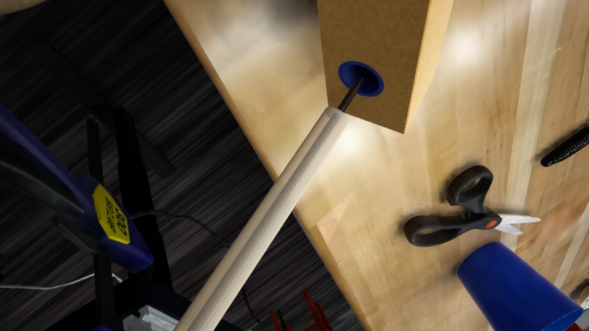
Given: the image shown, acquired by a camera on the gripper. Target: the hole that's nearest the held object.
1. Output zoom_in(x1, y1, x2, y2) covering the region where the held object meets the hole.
zoom_in(280, 0, 440, 160)
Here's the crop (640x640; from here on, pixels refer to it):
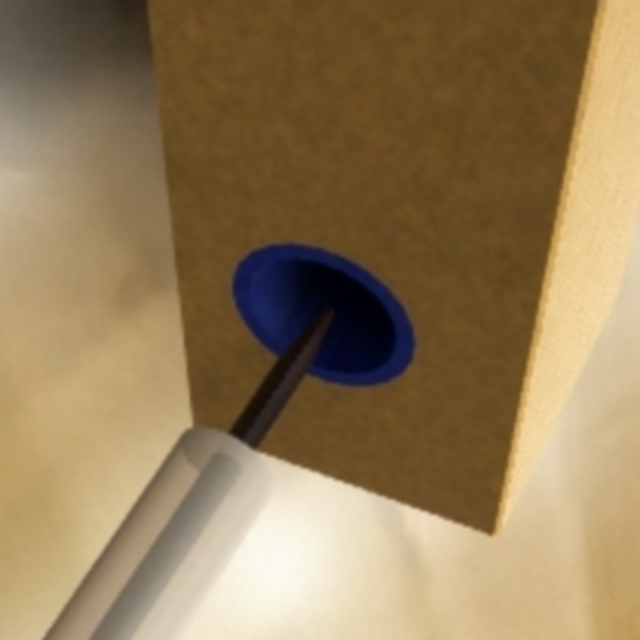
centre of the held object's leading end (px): (329, 310)
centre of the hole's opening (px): (321, 318)
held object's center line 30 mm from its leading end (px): (129, 608)
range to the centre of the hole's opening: 13.7 cm
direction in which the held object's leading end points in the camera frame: [0.53, -0.78, 0.31]
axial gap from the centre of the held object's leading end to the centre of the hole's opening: 6 mm
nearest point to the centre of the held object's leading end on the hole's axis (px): (291, 370)
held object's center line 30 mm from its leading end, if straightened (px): (152, 615)
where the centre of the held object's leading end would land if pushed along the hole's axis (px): (361, 255)
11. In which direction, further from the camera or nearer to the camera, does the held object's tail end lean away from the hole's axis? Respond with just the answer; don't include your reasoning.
further
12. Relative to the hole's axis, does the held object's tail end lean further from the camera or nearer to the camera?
further
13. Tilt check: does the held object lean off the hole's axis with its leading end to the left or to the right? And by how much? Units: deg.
right, 3°
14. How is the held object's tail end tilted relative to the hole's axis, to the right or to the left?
left
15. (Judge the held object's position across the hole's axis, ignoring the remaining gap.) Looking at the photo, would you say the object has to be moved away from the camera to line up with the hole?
Yes
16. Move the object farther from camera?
Yes
